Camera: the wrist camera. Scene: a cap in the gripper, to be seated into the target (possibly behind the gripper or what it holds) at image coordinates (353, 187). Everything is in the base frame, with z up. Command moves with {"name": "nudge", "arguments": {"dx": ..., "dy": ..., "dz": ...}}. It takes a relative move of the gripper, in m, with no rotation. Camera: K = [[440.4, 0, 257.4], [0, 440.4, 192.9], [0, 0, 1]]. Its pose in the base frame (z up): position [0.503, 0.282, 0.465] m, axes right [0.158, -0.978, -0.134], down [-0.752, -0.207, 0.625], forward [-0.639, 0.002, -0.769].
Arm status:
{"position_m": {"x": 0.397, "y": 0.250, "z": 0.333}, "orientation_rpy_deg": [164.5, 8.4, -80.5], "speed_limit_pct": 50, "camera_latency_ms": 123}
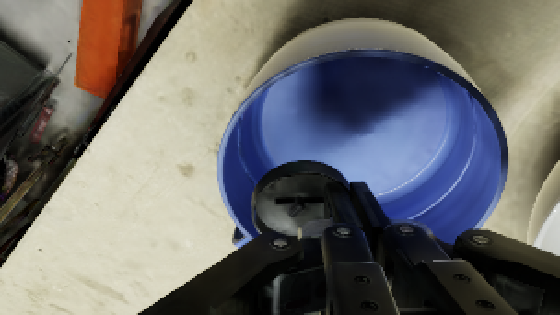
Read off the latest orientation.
[164.5, 8.4, -80.5]
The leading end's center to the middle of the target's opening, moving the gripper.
{"name": "nudge", "arguments": {"dx": 0.007, "dy": -0.019, "dz": -0.006}}
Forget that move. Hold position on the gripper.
{"name": "nudge", "arguments": {"dx": 0.000, "dy": 0.000, "dz": 0.000}}
